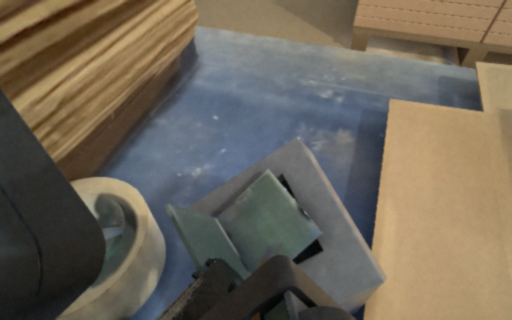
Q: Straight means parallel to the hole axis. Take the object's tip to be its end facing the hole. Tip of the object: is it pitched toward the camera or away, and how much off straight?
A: Toward, 2°

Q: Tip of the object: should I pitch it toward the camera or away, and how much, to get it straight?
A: Away, 2°

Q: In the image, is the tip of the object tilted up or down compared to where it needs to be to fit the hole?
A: down

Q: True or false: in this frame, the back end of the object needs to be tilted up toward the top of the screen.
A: False

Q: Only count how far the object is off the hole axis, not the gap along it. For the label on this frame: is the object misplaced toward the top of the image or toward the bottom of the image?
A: Top

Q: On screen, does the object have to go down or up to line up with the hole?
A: Down

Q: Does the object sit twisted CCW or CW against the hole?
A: It sits twisted 12° CCW.

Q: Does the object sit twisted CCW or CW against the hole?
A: It sits twisted 12° CCW.
